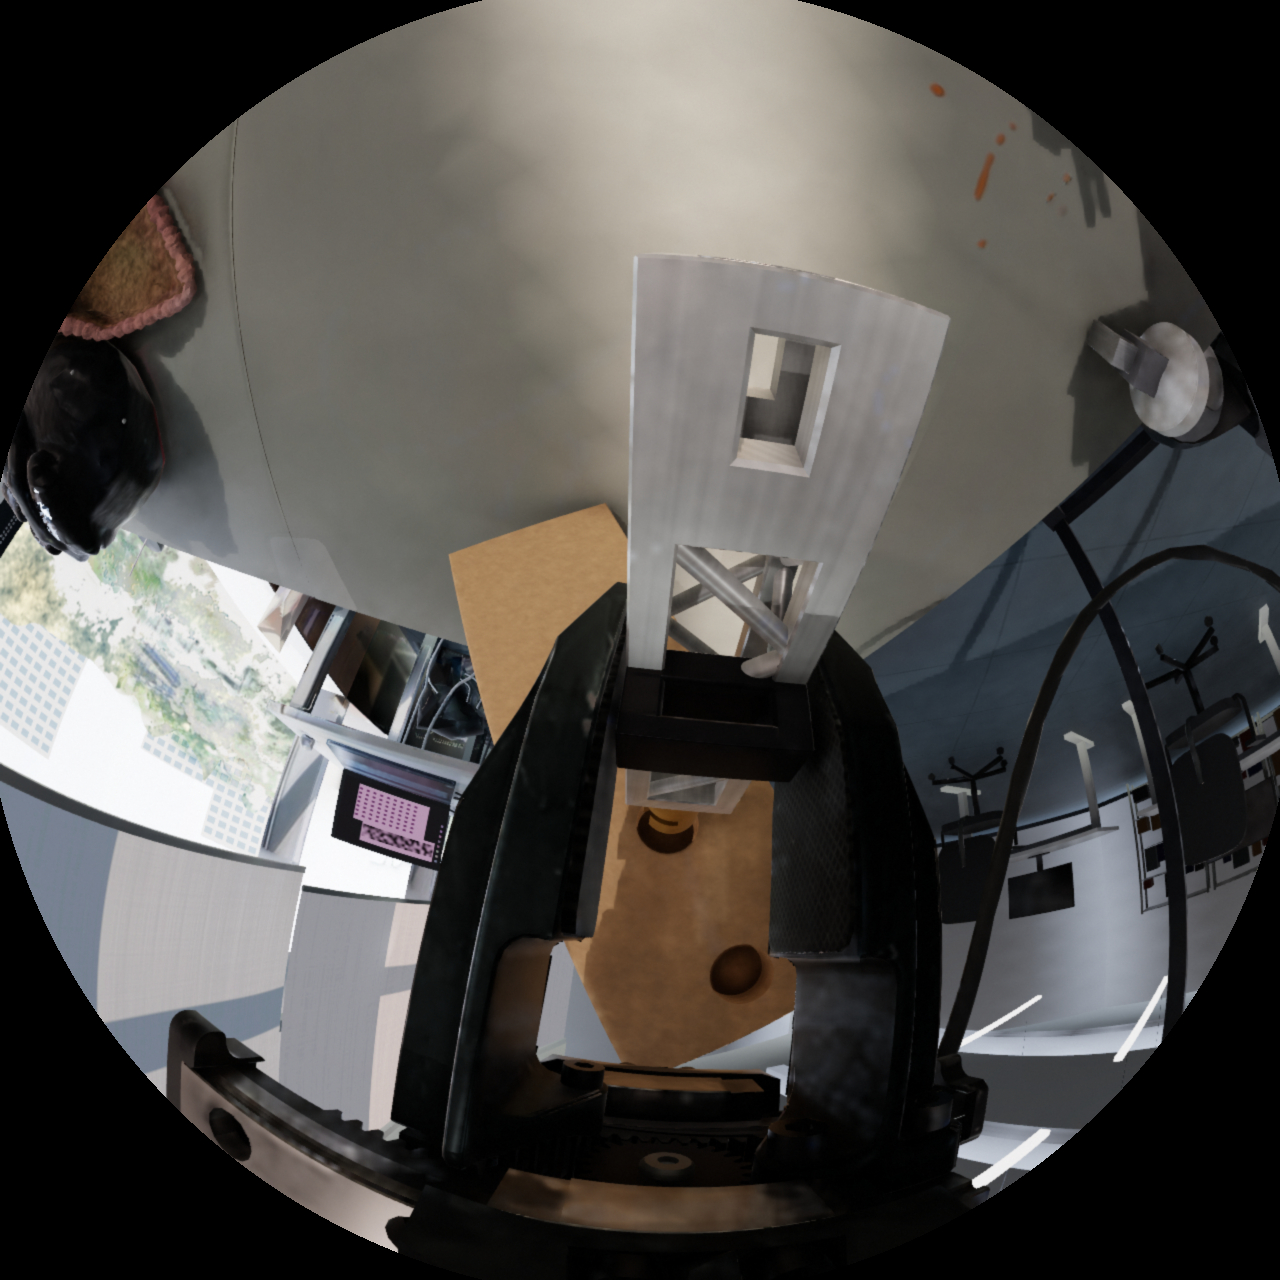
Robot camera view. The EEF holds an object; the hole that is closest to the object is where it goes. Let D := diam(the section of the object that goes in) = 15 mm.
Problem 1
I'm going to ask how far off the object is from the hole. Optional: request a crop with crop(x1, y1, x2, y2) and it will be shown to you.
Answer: crop(570, 720, 740, 890)
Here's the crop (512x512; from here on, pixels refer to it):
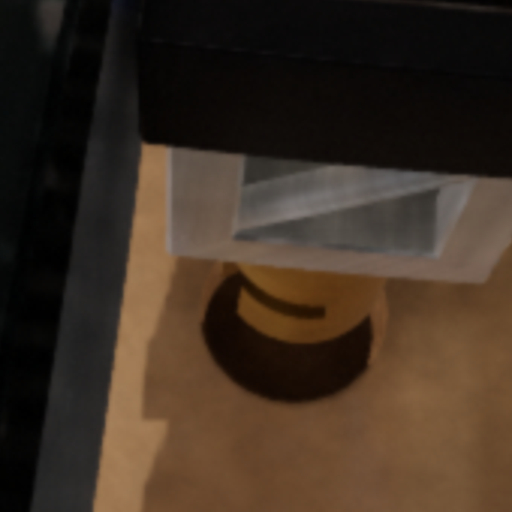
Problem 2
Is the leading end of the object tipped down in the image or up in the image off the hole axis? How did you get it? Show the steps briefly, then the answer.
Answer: Leading end at (301,268)
30 mm back along its center line: (338,130)
If it were straight, that would be at (325,181)
The difference has a component of 51.6 px up in the image
At about 13.31 px/mm, that's 51.6 / 13.31 = 3.9 mm
Its tail end leans asin(3.9 / 30) = 7° that way, so its leading end points down in the image
Answer: down
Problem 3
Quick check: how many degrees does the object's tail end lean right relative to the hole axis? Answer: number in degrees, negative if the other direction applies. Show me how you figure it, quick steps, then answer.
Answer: Leading end at (301,268)
30 mm back along its center line: (338,130)
If it were straight, that would be at (325,181)
The difference has a component of 14.9 px right
At about 14.02 px/mm, that's 14.9 / 14.02 = 1.1 mm
Its tail end leans asin(1.1 / 30) = 2° that way, so its leading end points left
Answer: +2
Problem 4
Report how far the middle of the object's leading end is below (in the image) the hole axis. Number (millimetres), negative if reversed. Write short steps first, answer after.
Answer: Leading end at (301,268), hole at (294,311)
Gap along the axis ≈ 11.9 mm
Pushed straight in, it lands at (295,292)
Its miss has a component of 19.3 px up in the image
Scale that way ≈ 9.72 px/mm
Offset = 19.3 / 9.72 = 2.0 mm
Answer: -2.0
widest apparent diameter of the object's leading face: 165 px
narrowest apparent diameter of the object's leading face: 151 px
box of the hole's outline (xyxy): [200, 223, 386, 402]
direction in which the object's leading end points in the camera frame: [-0.03, 0.65, 0.76]
